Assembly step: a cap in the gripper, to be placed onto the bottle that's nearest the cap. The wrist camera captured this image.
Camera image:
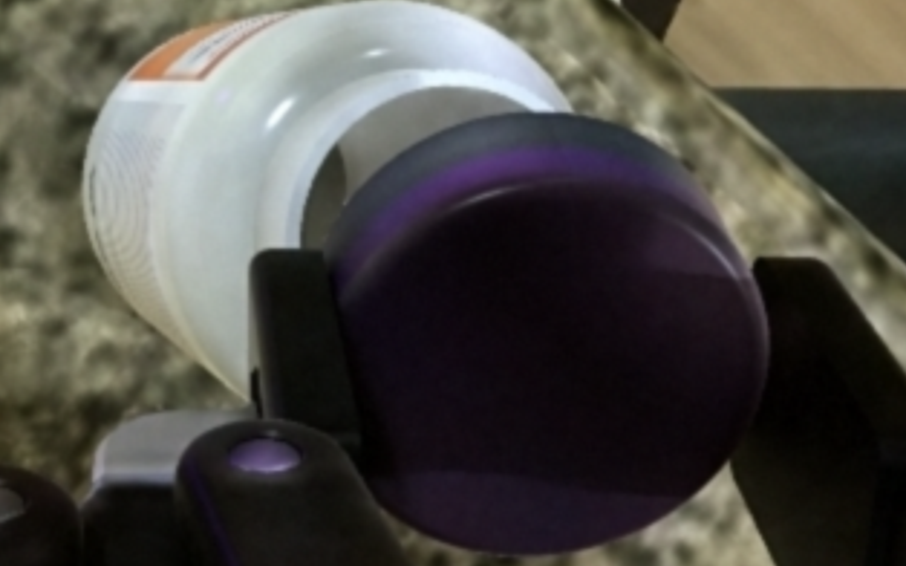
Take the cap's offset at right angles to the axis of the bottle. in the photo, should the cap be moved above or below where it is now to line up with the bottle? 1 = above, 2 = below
1
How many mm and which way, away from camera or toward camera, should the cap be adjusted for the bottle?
3 mm toward the camera.
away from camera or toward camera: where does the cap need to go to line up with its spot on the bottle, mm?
toward camera, 3 mm
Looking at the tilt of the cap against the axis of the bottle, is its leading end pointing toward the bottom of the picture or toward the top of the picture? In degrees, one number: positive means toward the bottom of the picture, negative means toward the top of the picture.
-25
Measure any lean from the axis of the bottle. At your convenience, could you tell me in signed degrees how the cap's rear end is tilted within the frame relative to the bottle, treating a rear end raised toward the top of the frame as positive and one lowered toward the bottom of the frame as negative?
-25°
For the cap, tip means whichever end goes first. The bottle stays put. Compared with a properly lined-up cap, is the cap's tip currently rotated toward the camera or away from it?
The tip is rotated 2° away from the camera.
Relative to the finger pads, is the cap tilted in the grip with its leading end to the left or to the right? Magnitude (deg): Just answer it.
left, 1°
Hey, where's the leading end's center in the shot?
[519, 301]
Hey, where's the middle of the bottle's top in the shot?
[451, 240]
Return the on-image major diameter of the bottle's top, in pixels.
342 px
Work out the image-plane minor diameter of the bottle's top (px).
324 px
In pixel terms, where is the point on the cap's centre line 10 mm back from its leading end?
[538, 359]
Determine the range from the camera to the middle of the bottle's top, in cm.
18.8 cm
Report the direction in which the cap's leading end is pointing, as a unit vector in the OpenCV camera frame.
[-0.02, -0.44, 0.90]
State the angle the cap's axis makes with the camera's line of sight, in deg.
32°
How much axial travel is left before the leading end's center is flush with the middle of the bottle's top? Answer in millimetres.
14 mm
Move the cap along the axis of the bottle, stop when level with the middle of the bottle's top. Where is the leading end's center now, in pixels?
[471, 286]
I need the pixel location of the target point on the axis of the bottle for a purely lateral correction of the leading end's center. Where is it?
[497, 252]
